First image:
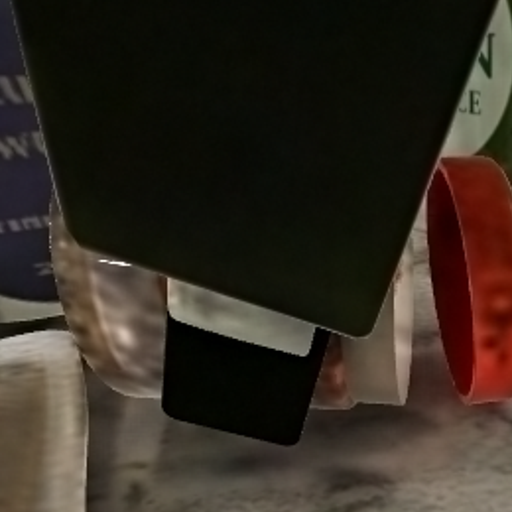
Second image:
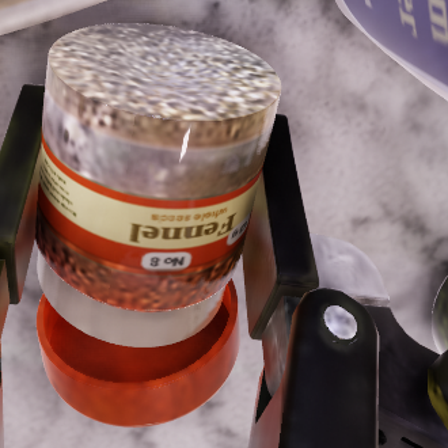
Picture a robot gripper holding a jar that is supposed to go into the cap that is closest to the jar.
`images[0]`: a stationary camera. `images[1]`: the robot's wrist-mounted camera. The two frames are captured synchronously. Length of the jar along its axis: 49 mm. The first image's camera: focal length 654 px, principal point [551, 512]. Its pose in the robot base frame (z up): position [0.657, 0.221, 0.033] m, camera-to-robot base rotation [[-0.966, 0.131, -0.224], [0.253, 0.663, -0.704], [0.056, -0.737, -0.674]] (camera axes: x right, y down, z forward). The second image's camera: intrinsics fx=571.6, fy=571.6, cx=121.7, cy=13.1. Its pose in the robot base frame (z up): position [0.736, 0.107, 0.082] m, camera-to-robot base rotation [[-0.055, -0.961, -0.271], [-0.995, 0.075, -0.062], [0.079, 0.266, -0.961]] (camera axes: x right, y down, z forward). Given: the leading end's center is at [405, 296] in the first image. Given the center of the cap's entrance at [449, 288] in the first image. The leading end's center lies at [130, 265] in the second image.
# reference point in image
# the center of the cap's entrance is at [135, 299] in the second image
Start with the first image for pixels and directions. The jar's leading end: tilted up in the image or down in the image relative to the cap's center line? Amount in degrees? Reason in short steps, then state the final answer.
Leading end at [405, 296]
30 mm back along its center line: [235, 282]
If it were straight, that would be at [232, 312]
The difference has a component of 29.6 px up in the image
At about 6.07 px/mm, that's 29.6 / 6.07 = 4.9 mm
Its rear end leans asin(4.9 / 30) = 9° that way, so its leading end points down in the image
=> 9° down

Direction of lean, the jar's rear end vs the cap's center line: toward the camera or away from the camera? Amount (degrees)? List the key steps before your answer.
If it were straight, the jar would be seen about 84° from end-on
It's seen about 95° from end-on
Its rear end leans 95 - 84 = 11° away from the camera, so its leading end points toward the camera
=> 11° away

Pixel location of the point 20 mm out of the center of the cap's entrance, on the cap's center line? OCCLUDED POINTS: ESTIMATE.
[339, 298]

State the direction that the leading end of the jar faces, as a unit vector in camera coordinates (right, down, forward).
[0.99, 0.03, 0.14]

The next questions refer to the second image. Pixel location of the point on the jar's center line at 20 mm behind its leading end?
[143, 187]

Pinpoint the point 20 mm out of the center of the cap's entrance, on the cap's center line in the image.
[125, 220]

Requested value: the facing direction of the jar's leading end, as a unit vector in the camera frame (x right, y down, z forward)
[-0.12, 0.94, 0.32]

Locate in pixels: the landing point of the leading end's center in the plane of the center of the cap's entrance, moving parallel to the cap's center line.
[135, 297]

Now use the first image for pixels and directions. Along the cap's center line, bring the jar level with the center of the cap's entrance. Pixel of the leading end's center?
[449, 292]

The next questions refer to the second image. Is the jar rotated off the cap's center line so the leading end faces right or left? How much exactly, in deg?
14° left

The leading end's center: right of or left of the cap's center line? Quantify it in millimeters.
0.1 mm left
